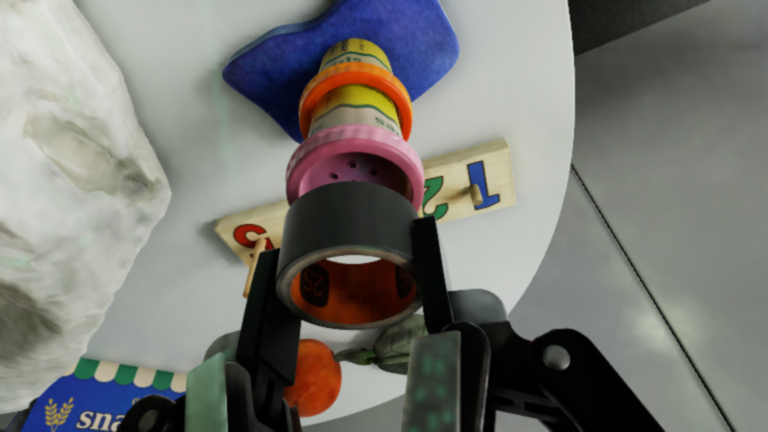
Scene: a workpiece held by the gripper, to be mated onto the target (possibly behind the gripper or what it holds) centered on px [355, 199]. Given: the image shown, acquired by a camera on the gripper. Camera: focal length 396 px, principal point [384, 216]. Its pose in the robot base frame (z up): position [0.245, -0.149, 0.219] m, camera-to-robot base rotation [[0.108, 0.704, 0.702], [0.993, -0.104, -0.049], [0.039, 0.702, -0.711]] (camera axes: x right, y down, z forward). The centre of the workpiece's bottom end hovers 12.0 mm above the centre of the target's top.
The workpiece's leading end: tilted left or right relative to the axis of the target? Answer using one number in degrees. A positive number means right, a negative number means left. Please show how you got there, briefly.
Leading end at [353, 230]
20 mm back along its center line: [353, 278]
If it were straight, that would be at [352, 277]
The difference has a component of 1.1 px right
At about 3.24 px/mm, that's 1.1 / 3.24 = 0.3 mm
Its tail end leans asin(0.3 / 20) = 1° that way, so its leading end points left
=> -1
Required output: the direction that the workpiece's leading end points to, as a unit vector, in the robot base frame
[-0.02, -0.01, -1.00]
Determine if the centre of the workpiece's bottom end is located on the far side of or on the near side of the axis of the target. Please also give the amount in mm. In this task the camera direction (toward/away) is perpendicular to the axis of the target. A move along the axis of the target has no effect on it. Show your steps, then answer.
Leading end at [353, 230], target at [355, 199]
Gap along the axis ≈ 12.0 mm
Pushed straight on, it lands at [354, 206]
Its miss has a component of 7.4 px to the far side
Scale that way ≈ 2.02 px/mm
Offset = 7.4 / 2.02 = 3.7 mm
=> Far side, 3.7 mm
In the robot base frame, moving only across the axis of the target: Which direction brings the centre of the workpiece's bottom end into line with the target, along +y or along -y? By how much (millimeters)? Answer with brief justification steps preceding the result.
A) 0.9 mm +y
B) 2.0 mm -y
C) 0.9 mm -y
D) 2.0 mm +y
Move right ≈ 0.3 mm, along [0.17, 0.98, 0.00]
Move to the far side ≈ -3.6 mm, along [0.98, -0.17, 0.00]
y: 0.3 × 0.98 + -3.6 × -0.17 = 0.9 mm
=> A
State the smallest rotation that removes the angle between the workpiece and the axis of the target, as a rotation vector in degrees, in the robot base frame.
[1, -1, 0]
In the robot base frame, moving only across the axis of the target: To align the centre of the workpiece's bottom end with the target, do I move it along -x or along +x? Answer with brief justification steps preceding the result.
Move right ≈ 0.3 mm, along [0.17, 0.98, 0.00]
Move to the far side ≈ -3.6 mm, along [0.98, -0.17, 0.00]
x: 0.3 × 0.17 + -3.6 × 0.98 = -3.5 mm
=> -x
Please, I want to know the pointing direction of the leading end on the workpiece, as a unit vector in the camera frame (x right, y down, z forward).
[-0.05, -0.72, 0.69]
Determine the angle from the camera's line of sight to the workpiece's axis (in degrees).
48 degrees
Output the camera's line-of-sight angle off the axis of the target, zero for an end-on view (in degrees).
42 degrees
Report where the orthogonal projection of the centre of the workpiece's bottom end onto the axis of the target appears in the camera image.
[354, 223]
